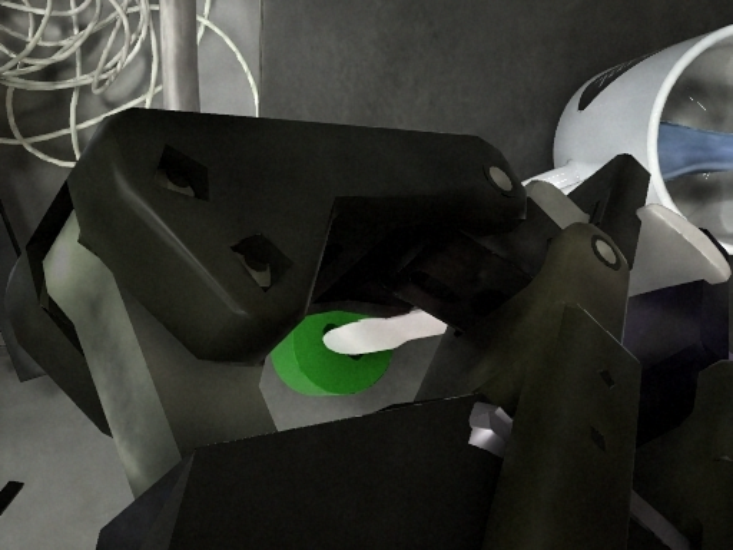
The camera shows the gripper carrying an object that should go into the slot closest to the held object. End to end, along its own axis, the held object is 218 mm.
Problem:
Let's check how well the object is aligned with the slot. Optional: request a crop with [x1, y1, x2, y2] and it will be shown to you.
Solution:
[250, 280, 400, 430]
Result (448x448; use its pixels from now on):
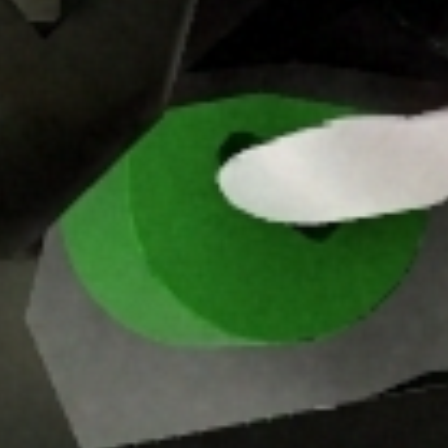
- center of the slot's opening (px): [281, 183]
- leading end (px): [236, 198]
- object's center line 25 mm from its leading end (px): [288, 183]
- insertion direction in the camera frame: [-0.31, 0.16, 0.94]
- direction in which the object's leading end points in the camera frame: [-0.31, 0.16, 0.94]
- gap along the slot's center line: 2.2 mm
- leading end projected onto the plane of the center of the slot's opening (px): [231, 199]
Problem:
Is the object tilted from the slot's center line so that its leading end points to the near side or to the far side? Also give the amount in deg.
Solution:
0°
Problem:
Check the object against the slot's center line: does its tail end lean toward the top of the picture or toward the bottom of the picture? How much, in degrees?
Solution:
0°
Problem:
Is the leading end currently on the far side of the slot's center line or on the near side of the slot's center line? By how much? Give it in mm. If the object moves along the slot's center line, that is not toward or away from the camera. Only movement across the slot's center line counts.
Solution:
near side, 7.5 mm
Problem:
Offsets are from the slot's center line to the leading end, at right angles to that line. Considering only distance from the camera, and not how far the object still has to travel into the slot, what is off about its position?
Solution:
It is too close to the camera
